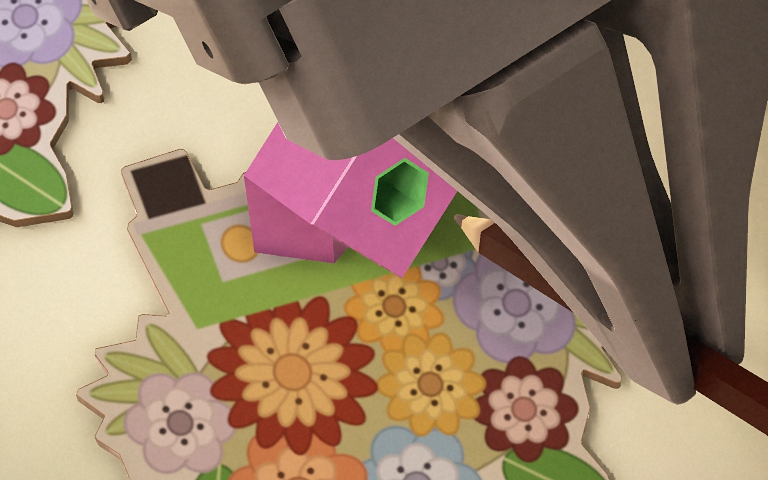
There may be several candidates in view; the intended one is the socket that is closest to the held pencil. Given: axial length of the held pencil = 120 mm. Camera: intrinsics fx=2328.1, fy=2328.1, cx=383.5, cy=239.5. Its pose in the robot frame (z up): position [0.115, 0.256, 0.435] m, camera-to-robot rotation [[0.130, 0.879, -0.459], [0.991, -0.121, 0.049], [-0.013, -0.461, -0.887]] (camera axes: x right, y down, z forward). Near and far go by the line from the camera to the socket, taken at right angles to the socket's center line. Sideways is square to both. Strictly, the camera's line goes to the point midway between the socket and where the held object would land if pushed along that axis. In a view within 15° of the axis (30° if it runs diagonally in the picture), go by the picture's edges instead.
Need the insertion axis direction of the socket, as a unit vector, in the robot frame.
[-0.73, -0.39, -0.57]
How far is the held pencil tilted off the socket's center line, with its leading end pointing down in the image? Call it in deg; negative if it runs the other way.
1
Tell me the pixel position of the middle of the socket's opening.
(400, 191)
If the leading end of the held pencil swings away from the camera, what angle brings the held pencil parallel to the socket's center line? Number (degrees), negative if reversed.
-1
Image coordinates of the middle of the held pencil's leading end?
(455, 216)
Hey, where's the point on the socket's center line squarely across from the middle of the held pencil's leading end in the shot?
(466, 235)
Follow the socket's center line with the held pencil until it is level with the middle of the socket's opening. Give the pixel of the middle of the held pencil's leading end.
(388, 173)
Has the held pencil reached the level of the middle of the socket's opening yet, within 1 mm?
No
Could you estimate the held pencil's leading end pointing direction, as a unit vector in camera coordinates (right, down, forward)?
[-0.46, -0.31, 0.83]
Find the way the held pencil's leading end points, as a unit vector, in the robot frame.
[-0.71, -0.38, -0.59]
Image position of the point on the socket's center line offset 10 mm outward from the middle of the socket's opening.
(425, 208)
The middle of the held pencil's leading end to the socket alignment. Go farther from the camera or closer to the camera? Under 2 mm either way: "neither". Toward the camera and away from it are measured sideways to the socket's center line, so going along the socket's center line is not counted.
Farther
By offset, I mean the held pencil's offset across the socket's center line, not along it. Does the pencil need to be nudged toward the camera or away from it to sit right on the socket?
Away from it
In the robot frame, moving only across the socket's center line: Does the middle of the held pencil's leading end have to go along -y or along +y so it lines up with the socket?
+y
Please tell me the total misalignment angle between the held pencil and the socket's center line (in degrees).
2
